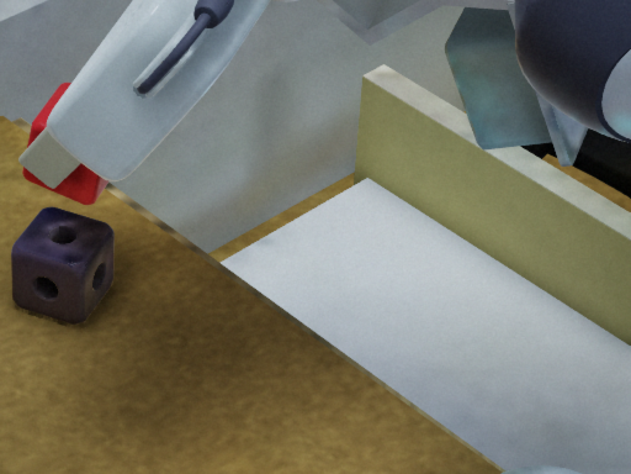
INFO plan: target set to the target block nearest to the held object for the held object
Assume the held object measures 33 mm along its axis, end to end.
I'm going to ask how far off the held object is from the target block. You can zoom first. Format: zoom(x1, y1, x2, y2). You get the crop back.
zoom(0, 100, 210, 310)
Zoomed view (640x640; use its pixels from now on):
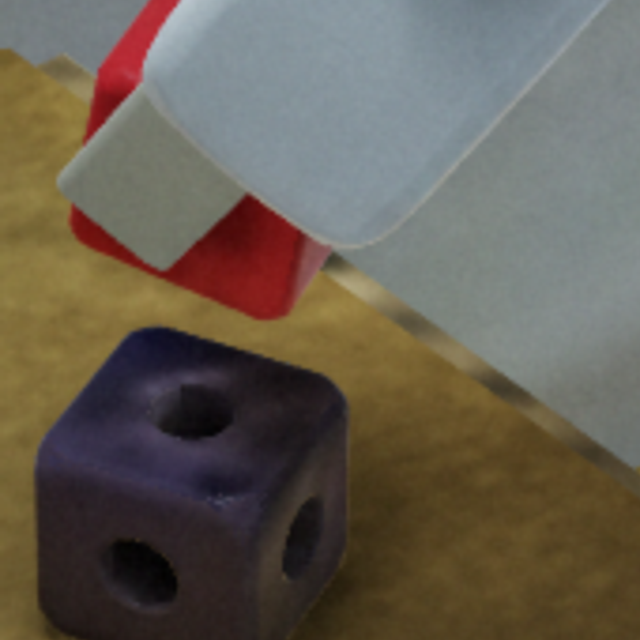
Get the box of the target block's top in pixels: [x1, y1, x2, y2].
[32, 311, 349, 511]
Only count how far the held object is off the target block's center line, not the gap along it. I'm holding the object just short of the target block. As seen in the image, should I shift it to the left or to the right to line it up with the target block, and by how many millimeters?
To the left, 3.6 mm
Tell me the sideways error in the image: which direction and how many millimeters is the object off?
Right, 3.6 mm
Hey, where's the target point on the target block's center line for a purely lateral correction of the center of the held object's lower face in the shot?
(191, 269)
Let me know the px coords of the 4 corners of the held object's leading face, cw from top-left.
(159, 108), (370, 198), (276, 335), (61, 243)
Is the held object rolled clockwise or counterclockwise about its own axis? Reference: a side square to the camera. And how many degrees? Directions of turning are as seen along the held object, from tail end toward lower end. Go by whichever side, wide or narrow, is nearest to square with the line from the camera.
Clockwise, 16 degrees
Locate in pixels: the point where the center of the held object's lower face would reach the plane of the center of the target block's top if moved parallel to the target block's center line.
(218, 360)
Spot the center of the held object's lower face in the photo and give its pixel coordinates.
(217, 220)
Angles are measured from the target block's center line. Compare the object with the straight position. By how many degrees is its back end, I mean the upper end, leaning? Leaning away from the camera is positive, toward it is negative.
-6°
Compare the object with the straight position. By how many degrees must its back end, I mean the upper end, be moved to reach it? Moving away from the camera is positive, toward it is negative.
+6°
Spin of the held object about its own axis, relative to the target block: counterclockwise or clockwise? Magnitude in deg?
Counterclockwise, 2 degrees
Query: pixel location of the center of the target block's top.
(192, 410)
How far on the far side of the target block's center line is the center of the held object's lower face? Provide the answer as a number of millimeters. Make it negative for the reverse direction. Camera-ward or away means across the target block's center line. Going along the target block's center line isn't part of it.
10.9
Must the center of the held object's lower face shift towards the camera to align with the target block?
Yes
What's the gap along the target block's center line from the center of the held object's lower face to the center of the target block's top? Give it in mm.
24.9 mm
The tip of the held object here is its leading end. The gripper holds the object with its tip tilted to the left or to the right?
The tip is tilted to the left.
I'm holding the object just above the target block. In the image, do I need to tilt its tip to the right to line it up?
Yes
